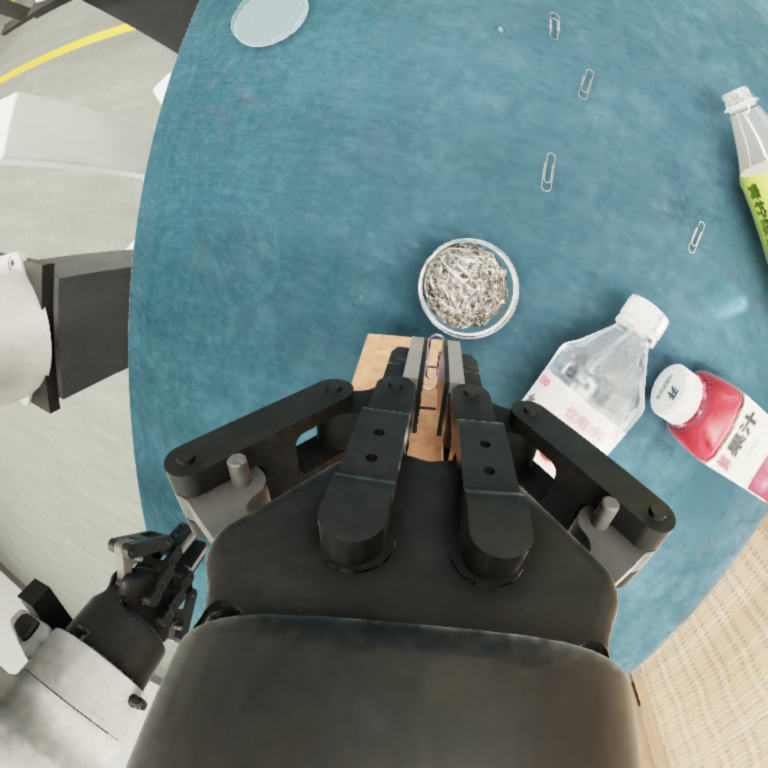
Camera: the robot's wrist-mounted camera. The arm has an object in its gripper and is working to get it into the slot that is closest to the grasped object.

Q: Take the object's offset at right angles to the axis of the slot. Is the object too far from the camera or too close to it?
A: Too far from the camera, by 5.0 mm.

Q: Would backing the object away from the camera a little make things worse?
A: Yes

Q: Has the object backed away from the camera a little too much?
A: Yes
